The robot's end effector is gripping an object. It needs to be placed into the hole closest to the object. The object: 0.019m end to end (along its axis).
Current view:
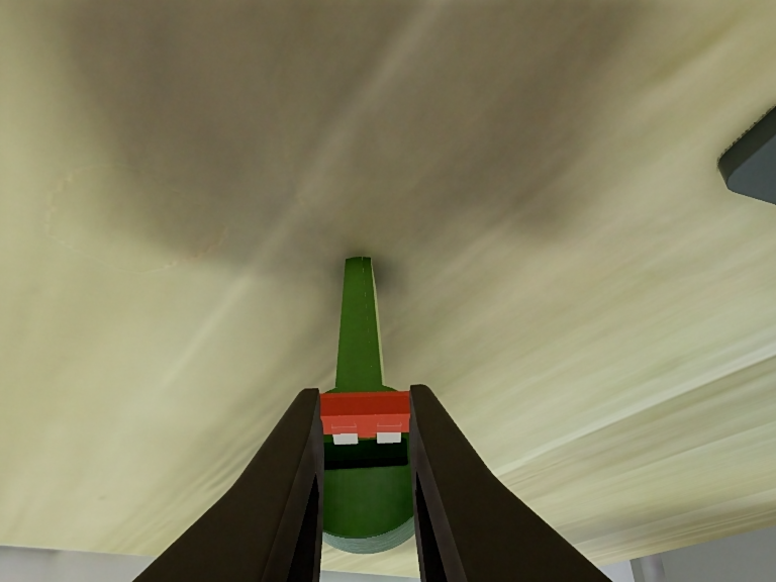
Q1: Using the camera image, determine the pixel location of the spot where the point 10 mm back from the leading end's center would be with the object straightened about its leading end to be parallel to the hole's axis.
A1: (362, 423)

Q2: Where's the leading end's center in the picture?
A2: (367, 442)

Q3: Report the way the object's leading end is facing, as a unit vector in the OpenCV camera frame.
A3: [-0.01, 0.56, 0.83]

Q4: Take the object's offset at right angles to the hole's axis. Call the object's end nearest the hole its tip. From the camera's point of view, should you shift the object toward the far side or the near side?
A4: The near side

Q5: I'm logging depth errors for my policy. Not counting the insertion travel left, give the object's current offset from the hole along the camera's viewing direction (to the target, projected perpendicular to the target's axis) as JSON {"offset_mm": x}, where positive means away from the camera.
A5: {"offset_mm": 1.4}

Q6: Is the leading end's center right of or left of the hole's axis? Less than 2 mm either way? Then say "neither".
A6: Right

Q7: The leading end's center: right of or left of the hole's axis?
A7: Right

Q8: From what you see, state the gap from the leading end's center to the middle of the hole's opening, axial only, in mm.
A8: 1.1

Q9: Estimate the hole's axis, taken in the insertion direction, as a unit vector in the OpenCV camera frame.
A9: [0.08, 0.56, 0.83]

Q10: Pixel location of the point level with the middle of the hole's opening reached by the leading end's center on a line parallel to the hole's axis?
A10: (368, 444)

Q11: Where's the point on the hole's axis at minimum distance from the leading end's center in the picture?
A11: (358, 452)

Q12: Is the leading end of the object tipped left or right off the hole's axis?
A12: Left

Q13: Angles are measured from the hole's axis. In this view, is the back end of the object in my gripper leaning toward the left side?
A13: No

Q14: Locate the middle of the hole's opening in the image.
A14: (358, 454)

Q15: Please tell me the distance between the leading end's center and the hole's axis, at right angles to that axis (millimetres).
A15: 2.8
